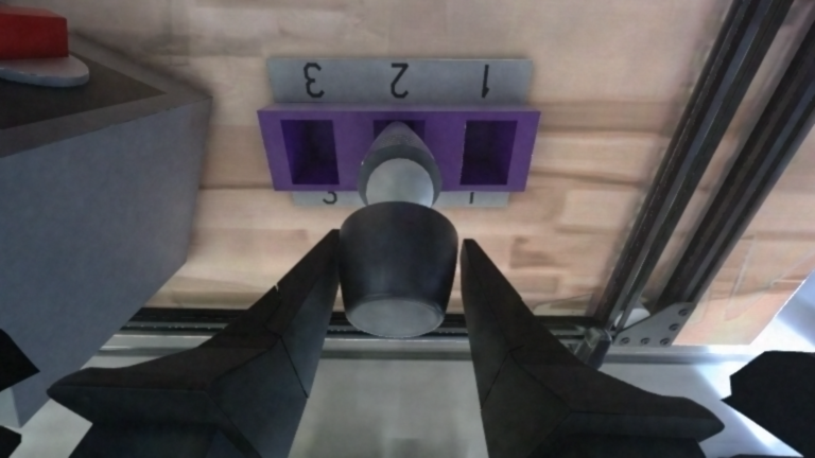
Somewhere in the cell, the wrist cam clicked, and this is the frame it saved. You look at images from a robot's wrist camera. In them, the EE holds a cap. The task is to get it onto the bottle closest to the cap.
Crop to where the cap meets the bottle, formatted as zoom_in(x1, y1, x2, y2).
zoom_in(300, 90, 540, 330)
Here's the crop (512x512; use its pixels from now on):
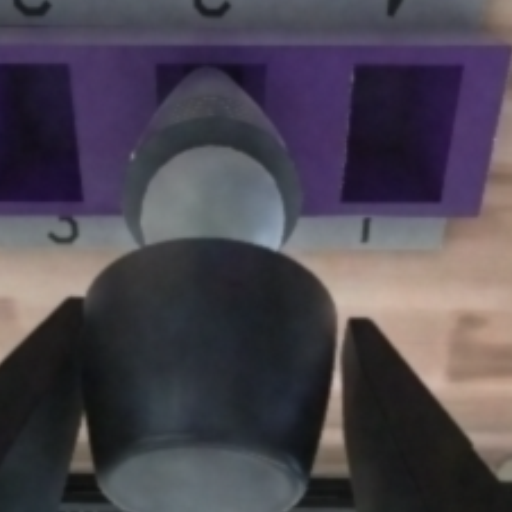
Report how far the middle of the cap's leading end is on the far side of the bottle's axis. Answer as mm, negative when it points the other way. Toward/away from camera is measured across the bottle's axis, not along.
0.2
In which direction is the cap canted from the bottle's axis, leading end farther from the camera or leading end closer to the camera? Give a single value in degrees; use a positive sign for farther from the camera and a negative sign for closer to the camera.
-19
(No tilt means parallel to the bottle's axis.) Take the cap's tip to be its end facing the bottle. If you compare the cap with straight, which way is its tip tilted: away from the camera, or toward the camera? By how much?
Toward the camera, 19 degrees
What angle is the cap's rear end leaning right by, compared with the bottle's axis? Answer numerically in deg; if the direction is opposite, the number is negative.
-1
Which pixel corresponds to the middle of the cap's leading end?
(210, 325)
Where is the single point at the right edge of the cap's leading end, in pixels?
(335, 332)
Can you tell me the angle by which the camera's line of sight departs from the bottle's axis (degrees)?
27°
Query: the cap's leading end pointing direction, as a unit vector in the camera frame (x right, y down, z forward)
[0.03, -0.76, 0.65]
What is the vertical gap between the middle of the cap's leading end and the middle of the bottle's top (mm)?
29.1 mm
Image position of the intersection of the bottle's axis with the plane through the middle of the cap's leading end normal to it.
(208, 324)
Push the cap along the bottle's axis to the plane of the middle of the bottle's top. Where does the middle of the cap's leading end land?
(212, 252)
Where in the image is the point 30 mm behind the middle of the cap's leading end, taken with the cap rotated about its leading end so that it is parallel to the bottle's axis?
(205, 441)
